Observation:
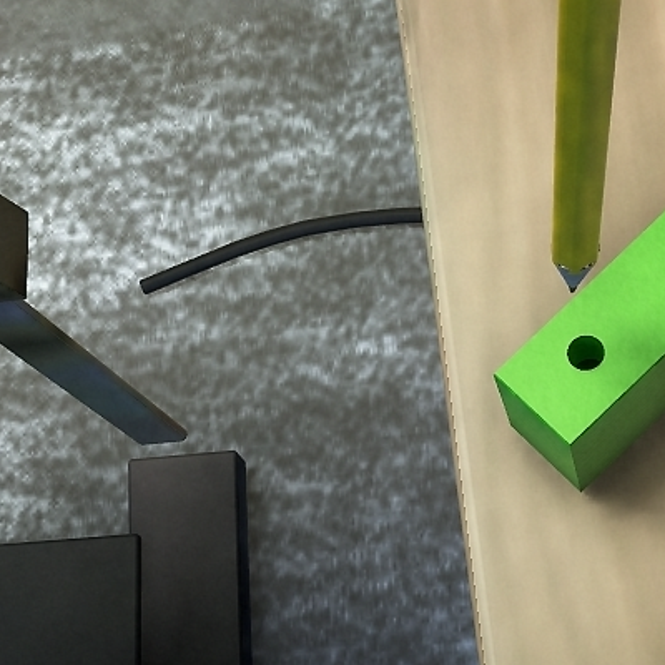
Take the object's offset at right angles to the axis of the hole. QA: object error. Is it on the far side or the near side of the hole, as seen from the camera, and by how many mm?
Far side, 5.8 mm
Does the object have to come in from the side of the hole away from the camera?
Yes
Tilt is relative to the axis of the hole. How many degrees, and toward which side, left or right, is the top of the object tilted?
5 degrees, right
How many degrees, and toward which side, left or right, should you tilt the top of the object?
5 degrees, left
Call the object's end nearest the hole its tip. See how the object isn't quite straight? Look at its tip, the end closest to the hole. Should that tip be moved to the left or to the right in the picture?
Right
